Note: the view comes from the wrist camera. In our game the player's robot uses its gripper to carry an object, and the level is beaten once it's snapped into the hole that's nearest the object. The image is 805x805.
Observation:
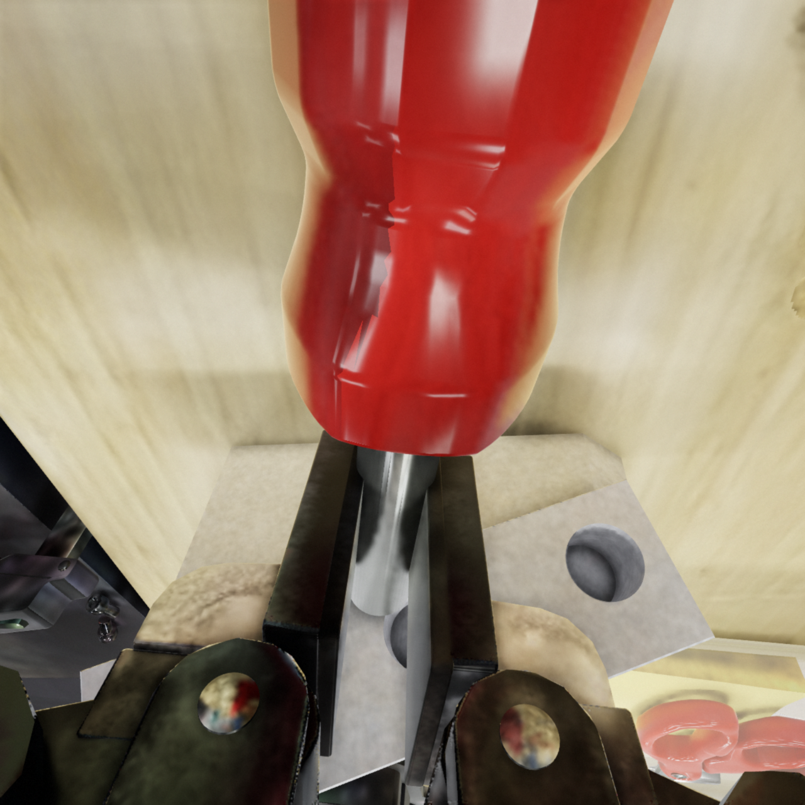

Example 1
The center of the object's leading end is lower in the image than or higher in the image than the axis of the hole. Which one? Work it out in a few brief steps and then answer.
Leading end at [378, 587], hole at [423, 628]
Gap along the axis ≈ 2.6 mm
Pushed straight in, it lands at [380, 590]
Its miss has a component of 38.5 px up in the image
Scale that way ≈ 5.85 px/mm
Offset = 38.5 / 5.85 = 6.6 mm
Answer: higher

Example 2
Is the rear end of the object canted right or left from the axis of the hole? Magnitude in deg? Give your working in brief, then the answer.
Leading end at [378, 587]
50 mm back along its center line: [409, 378]
If it were straight, that would be at [334, 505]
The difference has a component of 67.8 px right
At about 9.21 px/mm, that's 67.8 / 9.21 = 7.4 mm
Its rear end leans asin(7.4 / 50) = 9° that way, so its leading end points left
Answer: right, 9 degrees

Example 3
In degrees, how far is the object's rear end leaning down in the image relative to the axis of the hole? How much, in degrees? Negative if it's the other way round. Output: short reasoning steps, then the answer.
Leading end at [378, 587]
50 mm back along its center line: [409, 378]
If it were straight, that would be at [334, 505]
The difference has a component of 137.1 px up in the image
At about 8.45 px/mm, that's 137.1 / 8.45 = 16.2 mm
Its rear end leans asin(16.2 / 50) = 19° that way, so its leading end points down in the image
Answer: -19

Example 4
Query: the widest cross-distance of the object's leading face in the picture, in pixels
61 px

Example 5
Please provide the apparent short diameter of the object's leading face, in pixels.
57 px

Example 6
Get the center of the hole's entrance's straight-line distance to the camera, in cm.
10.5 cm

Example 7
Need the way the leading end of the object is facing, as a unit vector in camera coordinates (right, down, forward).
[-0.10, 0.72, 0.68]

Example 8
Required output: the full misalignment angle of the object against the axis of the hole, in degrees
21 degrees
